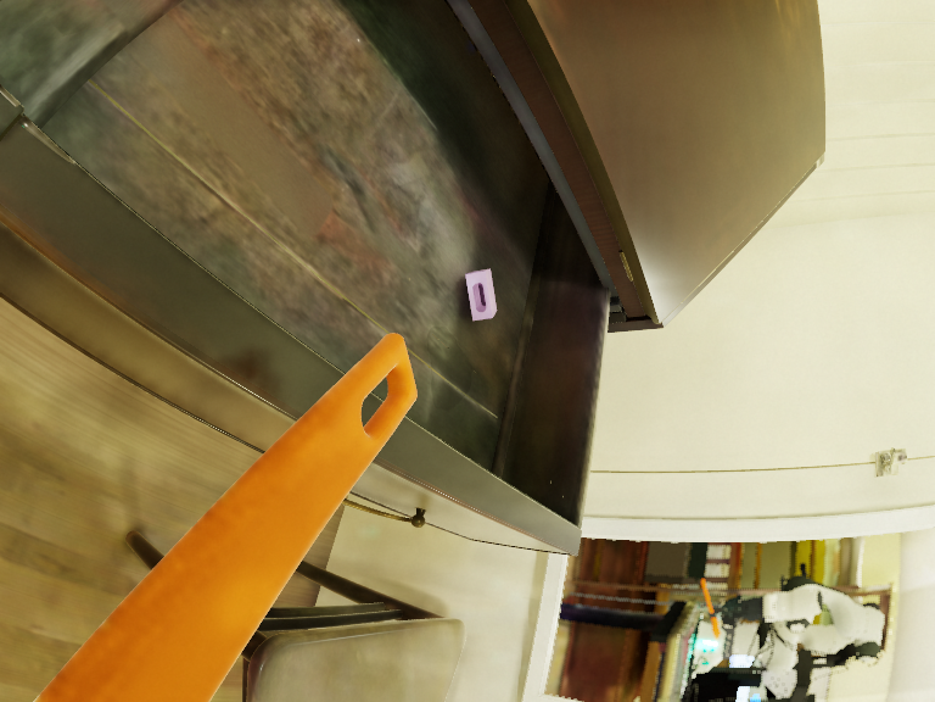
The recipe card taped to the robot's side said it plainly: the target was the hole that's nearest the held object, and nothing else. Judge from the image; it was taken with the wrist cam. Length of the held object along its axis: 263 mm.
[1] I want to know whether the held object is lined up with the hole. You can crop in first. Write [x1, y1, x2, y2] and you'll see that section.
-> [240, 220, 550, 530]
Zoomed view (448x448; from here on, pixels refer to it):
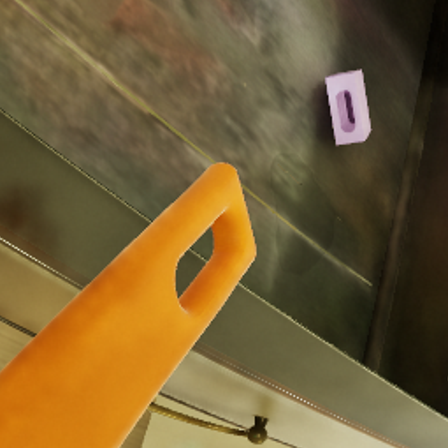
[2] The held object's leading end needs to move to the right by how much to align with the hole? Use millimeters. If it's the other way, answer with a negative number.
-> -1
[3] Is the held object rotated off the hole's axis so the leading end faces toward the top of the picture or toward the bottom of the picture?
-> Up
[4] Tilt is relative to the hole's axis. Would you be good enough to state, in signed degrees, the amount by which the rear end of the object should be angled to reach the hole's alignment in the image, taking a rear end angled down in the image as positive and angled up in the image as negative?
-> -10°
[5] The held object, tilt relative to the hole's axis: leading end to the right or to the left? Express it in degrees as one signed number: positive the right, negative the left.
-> +4
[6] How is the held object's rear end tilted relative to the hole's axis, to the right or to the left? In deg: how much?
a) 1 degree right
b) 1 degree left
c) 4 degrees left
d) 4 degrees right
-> c
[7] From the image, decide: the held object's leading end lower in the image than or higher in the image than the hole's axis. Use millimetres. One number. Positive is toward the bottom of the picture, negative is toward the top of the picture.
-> -1
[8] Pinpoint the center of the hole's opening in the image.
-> (345, 111)
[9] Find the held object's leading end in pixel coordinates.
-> (235, 210)
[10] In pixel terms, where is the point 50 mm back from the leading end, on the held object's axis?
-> (119, 353)
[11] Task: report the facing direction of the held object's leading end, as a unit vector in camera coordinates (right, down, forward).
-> [0.20, -0.36, 0.91]
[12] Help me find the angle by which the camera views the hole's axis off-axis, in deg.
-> 8 degrees
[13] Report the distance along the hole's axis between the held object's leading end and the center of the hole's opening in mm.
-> Hard to tell from nearly end-on: roughly 194 to 231 mm. A look from the side would help.
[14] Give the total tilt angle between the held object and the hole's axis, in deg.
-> 11 degrees
